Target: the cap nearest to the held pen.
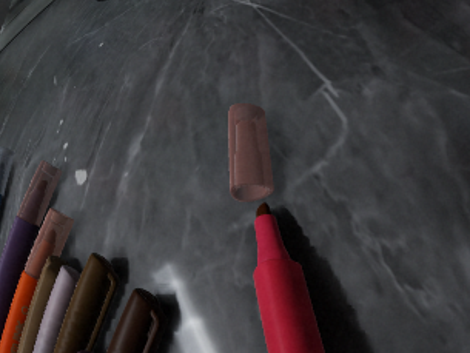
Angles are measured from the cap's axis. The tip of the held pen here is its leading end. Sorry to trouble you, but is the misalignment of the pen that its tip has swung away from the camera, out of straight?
Yes
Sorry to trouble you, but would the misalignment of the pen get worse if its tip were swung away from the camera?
Yes
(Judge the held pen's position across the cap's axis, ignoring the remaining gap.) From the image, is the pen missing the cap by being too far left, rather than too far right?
No
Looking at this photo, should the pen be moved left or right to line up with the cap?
It should be moved left.
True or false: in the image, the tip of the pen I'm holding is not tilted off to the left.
False
